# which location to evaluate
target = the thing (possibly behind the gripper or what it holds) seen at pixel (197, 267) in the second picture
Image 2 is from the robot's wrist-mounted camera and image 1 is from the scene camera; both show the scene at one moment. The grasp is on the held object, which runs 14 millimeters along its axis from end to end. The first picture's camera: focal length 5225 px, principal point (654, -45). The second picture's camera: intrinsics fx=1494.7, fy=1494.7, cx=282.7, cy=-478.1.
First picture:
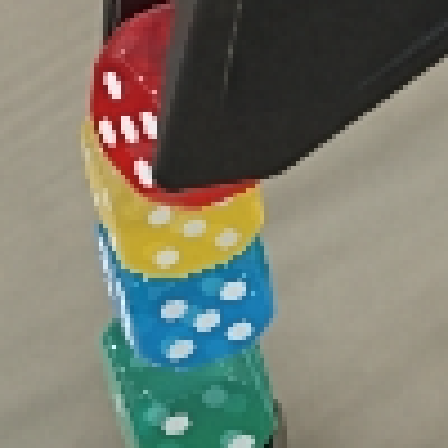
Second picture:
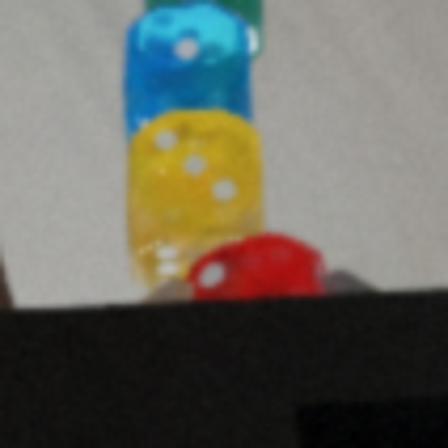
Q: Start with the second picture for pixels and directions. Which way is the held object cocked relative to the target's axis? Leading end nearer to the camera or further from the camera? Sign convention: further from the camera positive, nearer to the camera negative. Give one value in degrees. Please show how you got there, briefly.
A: Leading end at (261, 281)
10 mm back along its center line: (265, 370)
If it were straight, that would be at (267, 384)
The difference has a component of 11.2 px nearer to the camera
At about 5.21 px/mm, that's 11.2 / 5.21 = 2.1 mm
Its tail end leans asin(2.1 / 10) = 12° that way, so its leading end points further from the camera
Answer: 12
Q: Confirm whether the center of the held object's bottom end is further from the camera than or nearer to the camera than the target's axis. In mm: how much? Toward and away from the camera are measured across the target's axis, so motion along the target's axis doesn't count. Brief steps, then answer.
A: The second picture: leading end at (261, 281), target at (197, 267)
The first picture: leading end at (185, 158), target at (163, 126)
Let g be the gap along the axis, d the offset away from the second picture's camera, and s the offset to the right in the second picture
s ≈ 6.4 mm
In the second picture it looks 1.5 mm out along the axis: 0.88 g + 0.48 d - 0.01 s = 1.5
In the first picture it looks 1.5 mm across the axis (right is positive): -0.98 d + 0.17 s = 1.5
Solving: g = 2.0 mm, d = -0.4 mm
Answer: Nearer, 0.4 mm
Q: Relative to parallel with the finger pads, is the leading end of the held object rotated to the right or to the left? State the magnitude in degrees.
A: Hard to tell from this view: probably between 33° left and 24° right. A closer look or another angle would help.
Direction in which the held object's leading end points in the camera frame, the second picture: [-0.05, -0.38, 0.92]
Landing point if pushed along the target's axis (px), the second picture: (260, 262)
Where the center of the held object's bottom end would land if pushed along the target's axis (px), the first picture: (187, 173)
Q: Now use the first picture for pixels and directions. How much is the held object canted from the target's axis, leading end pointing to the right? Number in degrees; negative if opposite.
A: -12
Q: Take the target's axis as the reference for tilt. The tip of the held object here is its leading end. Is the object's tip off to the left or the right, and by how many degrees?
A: The left, 12°
